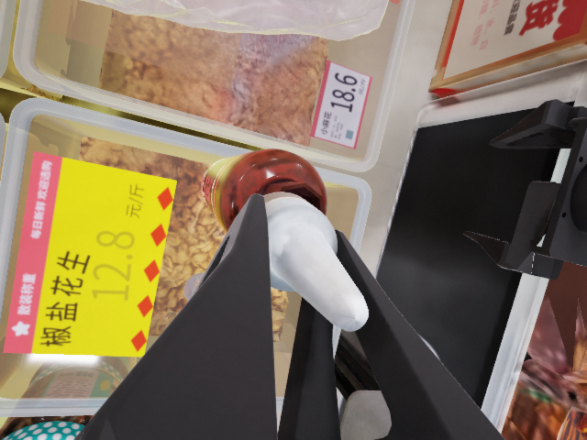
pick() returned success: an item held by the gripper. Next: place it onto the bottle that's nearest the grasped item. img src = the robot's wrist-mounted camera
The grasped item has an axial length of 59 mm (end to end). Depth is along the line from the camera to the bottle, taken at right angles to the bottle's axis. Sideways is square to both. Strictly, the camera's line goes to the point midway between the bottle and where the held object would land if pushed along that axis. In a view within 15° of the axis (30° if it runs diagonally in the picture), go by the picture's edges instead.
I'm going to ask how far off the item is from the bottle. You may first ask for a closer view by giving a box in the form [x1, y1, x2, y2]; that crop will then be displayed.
[190, 140, 460, 410]
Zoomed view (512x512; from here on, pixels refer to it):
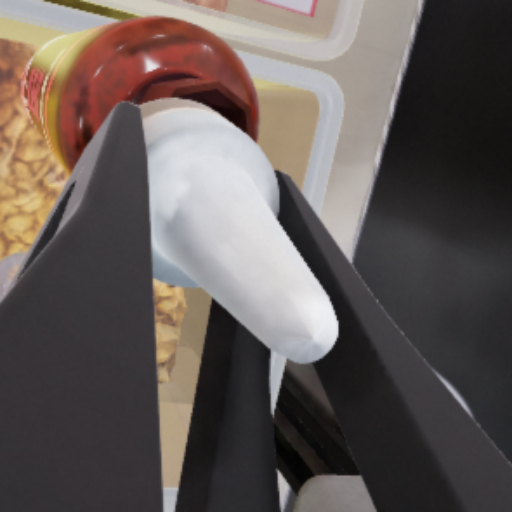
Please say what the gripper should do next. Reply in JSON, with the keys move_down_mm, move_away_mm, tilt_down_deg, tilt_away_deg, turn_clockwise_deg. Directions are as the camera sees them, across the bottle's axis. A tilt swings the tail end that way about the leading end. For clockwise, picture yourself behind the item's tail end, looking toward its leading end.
{"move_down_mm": -8.7, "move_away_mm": 5.3, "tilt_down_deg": -6, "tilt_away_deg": -1, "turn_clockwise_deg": 0}
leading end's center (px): (169, 172)
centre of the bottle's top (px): (204, 138)
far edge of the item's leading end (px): (230, 200)
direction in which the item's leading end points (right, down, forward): [-0.28, -0.25, 0.93]
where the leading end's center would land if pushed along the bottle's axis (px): (162, 167)
